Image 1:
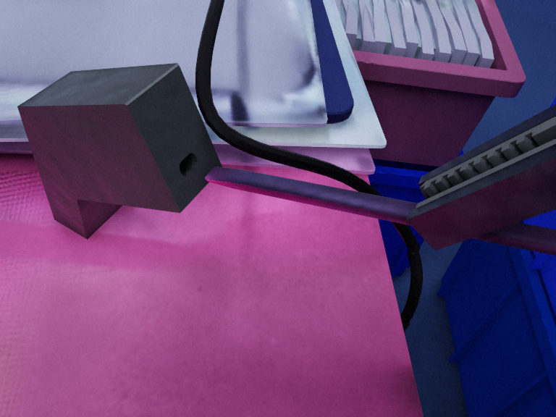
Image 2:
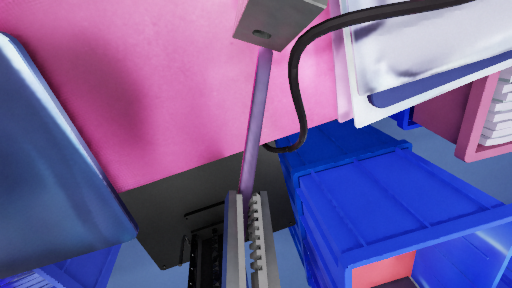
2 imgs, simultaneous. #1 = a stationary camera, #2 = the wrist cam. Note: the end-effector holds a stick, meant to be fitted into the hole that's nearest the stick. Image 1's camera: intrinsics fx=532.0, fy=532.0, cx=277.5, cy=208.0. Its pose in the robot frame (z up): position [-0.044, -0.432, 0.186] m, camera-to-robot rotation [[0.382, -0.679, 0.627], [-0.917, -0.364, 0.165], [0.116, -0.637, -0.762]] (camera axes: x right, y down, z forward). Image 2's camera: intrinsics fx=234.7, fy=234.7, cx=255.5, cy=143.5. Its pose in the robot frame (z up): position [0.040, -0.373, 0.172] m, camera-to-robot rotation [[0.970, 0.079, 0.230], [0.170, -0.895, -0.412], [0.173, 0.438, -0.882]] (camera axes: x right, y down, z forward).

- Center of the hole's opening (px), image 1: (188, 164)
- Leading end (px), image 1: (209, 173)
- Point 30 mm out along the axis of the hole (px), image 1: (263, 169)
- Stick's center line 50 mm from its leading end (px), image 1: (351, 201)
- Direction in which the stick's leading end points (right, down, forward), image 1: [-0.90, -0.19, 0.39]
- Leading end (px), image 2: (266, 48)
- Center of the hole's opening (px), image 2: (261, 34)
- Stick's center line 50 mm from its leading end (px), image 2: (251, 151)
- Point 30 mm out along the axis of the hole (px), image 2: (250, 101)
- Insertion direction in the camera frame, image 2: [0.16, -0.99, 0.06]
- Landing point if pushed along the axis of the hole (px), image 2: (266, 44)
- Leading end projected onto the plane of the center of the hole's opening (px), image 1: (204, 173)

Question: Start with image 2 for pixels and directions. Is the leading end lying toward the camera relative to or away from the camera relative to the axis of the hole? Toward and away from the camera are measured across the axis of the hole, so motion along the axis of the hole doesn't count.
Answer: Away

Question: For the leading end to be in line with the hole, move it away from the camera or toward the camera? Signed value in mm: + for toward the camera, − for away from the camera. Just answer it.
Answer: 7.9

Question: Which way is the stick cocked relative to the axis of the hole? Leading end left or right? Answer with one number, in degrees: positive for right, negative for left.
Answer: -1

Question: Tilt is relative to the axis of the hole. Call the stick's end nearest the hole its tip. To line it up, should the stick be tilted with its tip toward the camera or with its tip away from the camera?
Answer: Tilt it 12° with its tip away from the camera.

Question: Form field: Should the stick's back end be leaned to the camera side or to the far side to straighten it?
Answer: The back end should be leaned 12° to the camera side.

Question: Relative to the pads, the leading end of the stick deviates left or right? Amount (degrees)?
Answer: Right, 1 degree
